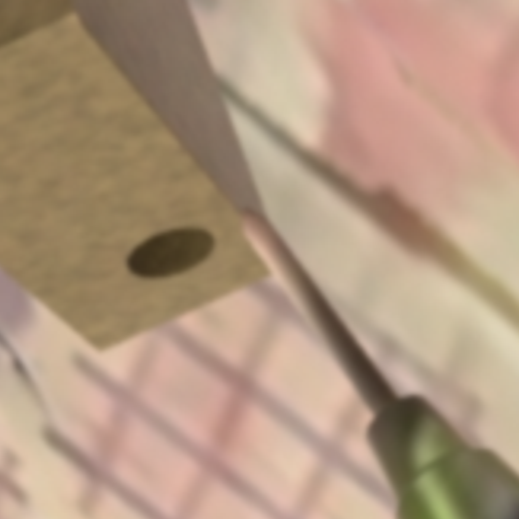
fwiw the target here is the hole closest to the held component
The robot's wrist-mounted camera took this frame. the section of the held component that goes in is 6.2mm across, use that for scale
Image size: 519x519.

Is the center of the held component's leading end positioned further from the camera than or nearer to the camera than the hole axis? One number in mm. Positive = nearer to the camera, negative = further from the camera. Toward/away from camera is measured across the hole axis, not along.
6

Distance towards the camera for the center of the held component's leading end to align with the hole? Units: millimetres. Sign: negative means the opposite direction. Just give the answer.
-6

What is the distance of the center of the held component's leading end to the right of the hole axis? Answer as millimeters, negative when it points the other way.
7

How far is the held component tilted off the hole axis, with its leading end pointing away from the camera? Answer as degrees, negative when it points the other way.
14

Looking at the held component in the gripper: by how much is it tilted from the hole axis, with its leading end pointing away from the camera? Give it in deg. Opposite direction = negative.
14

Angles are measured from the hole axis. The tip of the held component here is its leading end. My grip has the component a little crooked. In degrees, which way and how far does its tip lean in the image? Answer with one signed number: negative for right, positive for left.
12°

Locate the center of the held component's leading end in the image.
[245, 211]

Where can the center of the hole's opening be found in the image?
[171, 253]

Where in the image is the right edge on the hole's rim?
[214, 238]

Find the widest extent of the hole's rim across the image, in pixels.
91 px

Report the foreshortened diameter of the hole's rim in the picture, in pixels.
44 px

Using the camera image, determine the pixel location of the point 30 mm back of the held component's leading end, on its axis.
[417, 449]

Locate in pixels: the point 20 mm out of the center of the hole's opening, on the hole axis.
[240, 450]

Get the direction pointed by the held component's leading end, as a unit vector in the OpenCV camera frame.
[-0.51, -0.72, 0.47]

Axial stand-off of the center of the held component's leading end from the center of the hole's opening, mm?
2 mm

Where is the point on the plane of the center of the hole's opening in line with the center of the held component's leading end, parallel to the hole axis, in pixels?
[238, 191]
